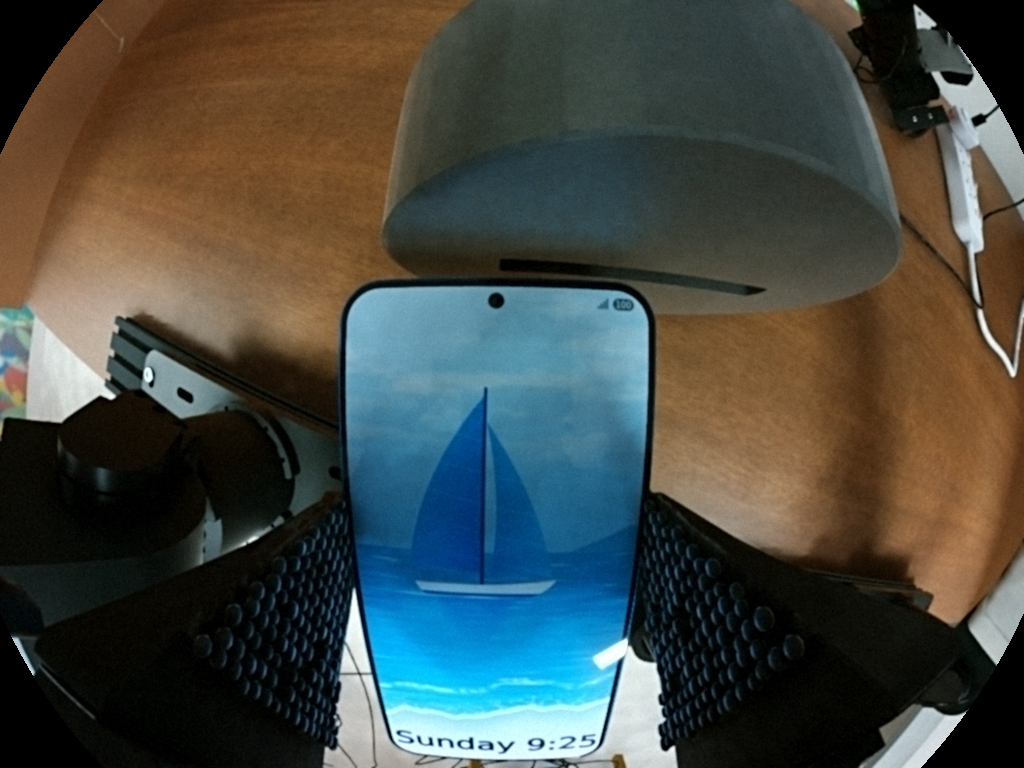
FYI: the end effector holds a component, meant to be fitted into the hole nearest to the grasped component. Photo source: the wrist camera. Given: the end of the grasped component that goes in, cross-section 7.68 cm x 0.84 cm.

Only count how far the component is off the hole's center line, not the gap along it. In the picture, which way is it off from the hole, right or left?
left

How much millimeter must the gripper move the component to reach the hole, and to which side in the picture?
36.6 mm to the right

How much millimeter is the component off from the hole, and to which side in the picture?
36.6 mm to the left

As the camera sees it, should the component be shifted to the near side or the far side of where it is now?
the far side
